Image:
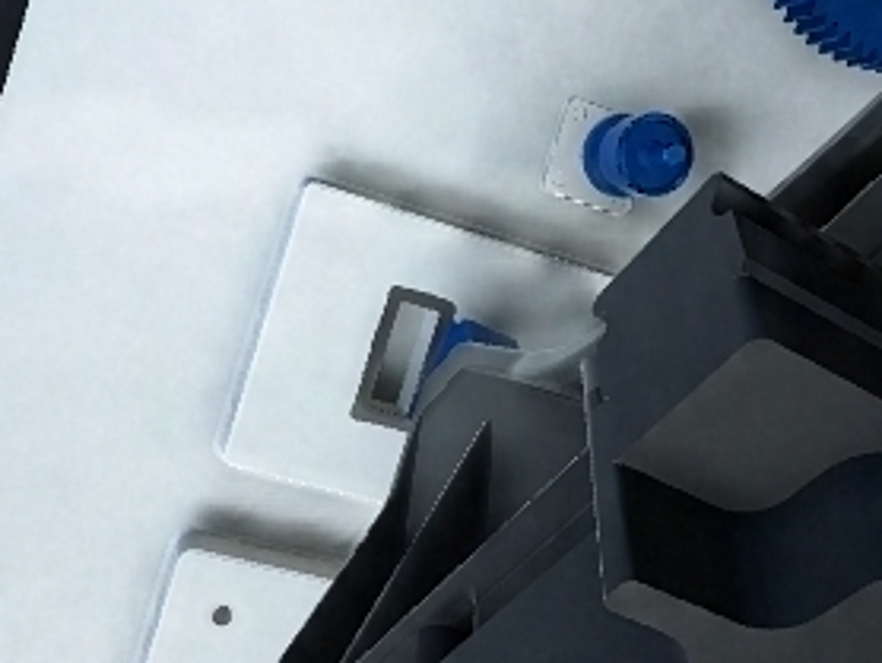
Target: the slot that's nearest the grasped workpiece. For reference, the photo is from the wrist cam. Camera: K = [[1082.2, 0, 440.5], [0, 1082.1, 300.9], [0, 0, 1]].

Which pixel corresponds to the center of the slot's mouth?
[404, 359]
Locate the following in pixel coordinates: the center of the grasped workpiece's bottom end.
[444, 374]
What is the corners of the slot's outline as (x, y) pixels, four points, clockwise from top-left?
[400, 300], [441, 312], [407, 418], [367, 407]
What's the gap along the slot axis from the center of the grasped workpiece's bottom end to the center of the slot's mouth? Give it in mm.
Can't tell exactly from nearly end-on: roughly 0 to 6 mm. A side view would help.
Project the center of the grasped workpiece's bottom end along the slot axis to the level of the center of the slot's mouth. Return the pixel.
[443, 373]
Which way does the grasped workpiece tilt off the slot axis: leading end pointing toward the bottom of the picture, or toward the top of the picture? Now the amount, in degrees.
Can't tell exactly from this view: probably between 6 deg up and 22 deg down. A closer look or another angle would help.
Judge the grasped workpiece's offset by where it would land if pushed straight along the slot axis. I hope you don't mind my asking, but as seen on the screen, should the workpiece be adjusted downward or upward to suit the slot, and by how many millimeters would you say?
Upward, 3 mm
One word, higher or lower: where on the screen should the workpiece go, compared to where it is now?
higher
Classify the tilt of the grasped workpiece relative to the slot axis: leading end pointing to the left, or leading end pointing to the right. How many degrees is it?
Can't tell exactly from this view: probably between 28 deg left and 1 deg left. A closer look or another angle would help.
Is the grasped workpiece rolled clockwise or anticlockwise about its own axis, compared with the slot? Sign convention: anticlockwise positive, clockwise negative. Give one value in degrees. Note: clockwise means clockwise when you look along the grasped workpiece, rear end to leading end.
-7
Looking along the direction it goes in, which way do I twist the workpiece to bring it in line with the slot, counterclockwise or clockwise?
Twist it 7° counterclockwise.
